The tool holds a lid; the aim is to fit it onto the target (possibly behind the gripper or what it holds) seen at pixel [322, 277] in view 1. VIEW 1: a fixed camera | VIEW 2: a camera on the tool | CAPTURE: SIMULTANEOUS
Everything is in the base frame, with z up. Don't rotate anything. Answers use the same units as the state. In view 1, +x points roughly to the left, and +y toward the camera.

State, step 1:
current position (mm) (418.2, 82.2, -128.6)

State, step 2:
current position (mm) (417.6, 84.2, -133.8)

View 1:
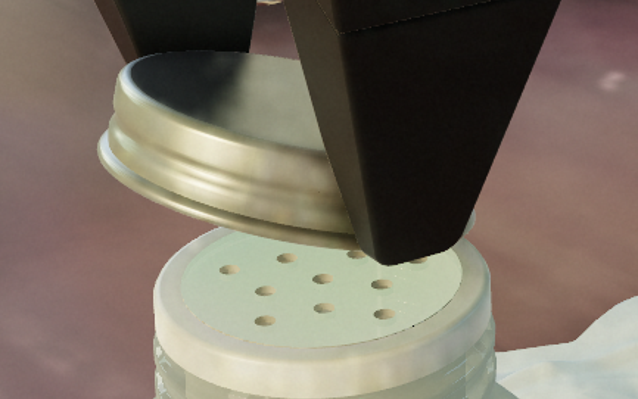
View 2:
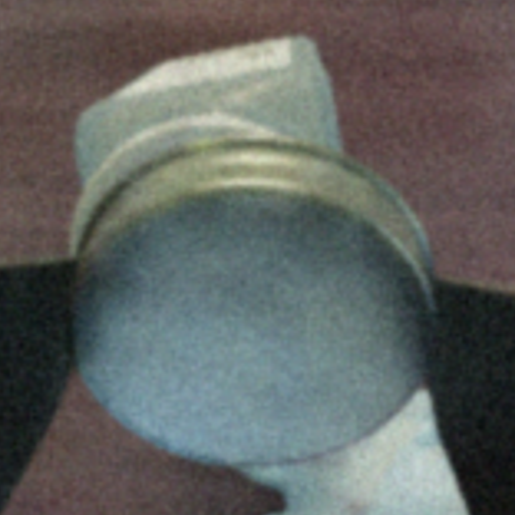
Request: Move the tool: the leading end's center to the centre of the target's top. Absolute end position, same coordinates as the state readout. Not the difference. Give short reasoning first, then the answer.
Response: Now at (417.6, 84.2, -133.8)
Move by (-4.2, 5.2, -9.2)
x: 417.6 - 4.2 = 413.4
y: 84.2 + 5.2 = 89.4
z: -133.8 - 9.2 = -143.0
Final answer: (413.4, 89.4, -143.0)
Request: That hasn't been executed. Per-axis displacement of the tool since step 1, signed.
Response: (-0.6, 2.0, -5.2)
